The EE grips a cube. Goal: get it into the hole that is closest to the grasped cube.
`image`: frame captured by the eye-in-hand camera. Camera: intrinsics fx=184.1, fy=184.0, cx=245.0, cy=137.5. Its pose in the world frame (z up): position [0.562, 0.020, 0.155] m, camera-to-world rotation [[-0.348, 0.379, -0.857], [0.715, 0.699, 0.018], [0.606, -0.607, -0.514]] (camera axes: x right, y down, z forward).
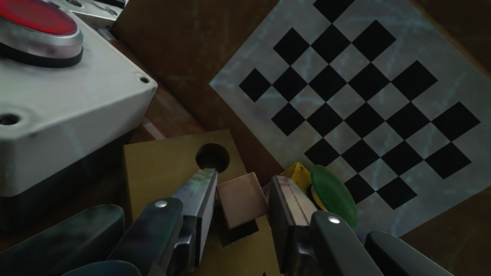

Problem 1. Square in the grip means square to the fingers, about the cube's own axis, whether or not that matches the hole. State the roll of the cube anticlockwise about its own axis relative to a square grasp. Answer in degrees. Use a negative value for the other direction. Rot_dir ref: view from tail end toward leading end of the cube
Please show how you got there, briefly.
Across its leading end, its midline runs from (233, 187) to (246, 222)
Square in the fingers, that would run from (241, 186) to (238, 224)
So it's rolled about 26° anticlockwise
Answer: +26
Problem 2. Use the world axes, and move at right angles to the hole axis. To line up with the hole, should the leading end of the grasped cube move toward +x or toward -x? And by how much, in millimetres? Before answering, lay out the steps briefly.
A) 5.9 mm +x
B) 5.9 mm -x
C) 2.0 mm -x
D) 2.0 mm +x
Move to the right ≈ -1.8 mm, along [-0.48, 0.81, 0.33]
Move toward the bottom of the picture ≈ 6.3 mm, along [0.80, 0.56, -0.20]
x: -1.8 × -0.48 + 6.3 × 0.8 = 5.9 mm
Answer: A
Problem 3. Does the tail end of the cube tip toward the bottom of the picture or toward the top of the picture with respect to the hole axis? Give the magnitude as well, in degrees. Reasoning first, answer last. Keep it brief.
Leading end at (239, 204)
10 mm back along its center line: (241, 201)
If it were straight, that would be at (245, 199)
The difference has a component of 2.8 px toward the bottom of the picture
At about 2.04 px/mm, that's 2.8 / 2.04 = 1.4 mm
Its tail end leans asin(1.4 / 10) = 8° that way, so its leading end points toward the top of the picture
Answer: 8° down
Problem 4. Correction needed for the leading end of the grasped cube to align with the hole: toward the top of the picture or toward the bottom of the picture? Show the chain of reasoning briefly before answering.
Leading end at (239, 204), hole at (234, 217)
Gap along the axis ≈ 3.9 mm
Pushed straight in, it lands at (237, 206)
Its miss has a component of 12.0 px toward the top of the picture
Scale that way ≈ 1.92 px/mm
Offset = 12.0 / 1.92 = 6.2 mm
Answer: Down
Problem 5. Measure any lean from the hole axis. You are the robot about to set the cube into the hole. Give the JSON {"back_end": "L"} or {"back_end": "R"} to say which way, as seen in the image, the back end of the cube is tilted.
{"back_end": "L"}
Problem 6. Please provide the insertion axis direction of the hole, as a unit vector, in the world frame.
[-0.35, 0.17, -0.92]
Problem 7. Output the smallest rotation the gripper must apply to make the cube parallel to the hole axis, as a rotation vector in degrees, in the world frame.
[-7, -14, 0]
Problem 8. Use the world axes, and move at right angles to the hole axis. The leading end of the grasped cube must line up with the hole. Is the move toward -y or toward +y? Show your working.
Move to the right ≈ -1.8 mm, along [-0.48, 0.81, 0.33]
Move toward the bottom of the picture ≈ 6.3 mm, along [0.80, 0.56, -0.20]
y: -1.8 × 0.81 + 6.3 × 0.56 = 2.1 mm
Answer: +y
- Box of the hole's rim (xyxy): [209, 192, 259, 248]
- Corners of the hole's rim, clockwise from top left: (209, 205), (244, 192), (259, 230), (222, 248)
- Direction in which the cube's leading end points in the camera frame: [-0.09, 0.45, 0.89]
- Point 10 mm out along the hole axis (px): (239, 213)
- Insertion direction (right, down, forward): [-0.32, 0.54, 0.78]
